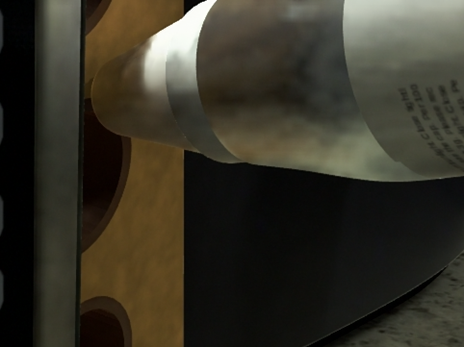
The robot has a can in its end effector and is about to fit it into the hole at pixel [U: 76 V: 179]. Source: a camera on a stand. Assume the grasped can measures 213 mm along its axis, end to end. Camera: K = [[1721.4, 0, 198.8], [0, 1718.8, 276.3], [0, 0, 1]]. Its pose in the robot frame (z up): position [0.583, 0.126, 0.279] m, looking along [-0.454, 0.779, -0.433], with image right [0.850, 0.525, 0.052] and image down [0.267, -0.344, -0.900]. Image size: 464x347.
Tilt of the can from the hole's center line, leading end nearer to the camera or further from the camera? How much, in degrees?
Further, 16°
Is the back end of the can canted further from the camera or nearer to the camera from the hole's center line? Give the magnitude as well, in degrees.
Nearer, 16°
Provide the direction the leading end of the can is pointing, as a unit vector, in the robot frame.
[-0.91, 0.16, -0.38]
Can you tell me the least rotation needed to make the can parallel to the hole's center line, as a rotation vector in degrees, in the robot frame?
[1, 22, 6]
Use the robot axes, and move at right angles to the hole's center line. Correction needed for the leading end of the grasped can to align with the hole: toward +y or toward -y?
-y
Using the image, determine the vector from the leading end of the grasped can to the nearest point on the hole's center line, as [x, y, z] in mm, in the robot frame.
[-0.5, -8.4, -19.6]
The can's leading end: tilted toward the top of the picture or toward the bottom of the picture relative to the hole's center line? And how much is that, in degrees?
Down, 17°
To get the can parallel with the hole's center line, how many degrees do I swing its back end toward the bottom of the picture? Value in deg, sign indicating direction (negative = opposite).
17
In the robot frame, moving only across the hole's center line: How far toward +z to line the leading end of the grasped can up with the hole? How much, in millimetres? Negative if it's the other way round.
-20
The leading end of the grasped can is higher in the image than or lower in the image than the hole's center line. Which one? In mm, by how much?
Higher, 21 mm
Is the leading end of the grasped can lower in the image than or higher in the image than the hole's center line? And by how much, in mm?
Higher, 21 mm
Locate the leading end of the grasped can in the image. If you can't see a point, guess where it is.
[113, 97]
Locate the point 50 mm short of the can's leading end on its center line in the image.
[269, 72]
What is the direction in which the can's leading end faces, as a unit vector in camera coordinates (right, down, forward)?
[-0.71, 0.04, 0.70]
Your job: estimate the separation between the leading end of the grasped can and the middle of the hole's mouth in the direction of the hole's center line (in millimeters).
4 mm
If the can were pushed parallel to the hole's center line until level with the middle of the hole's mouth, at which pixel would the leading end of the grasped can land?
[100, 94]
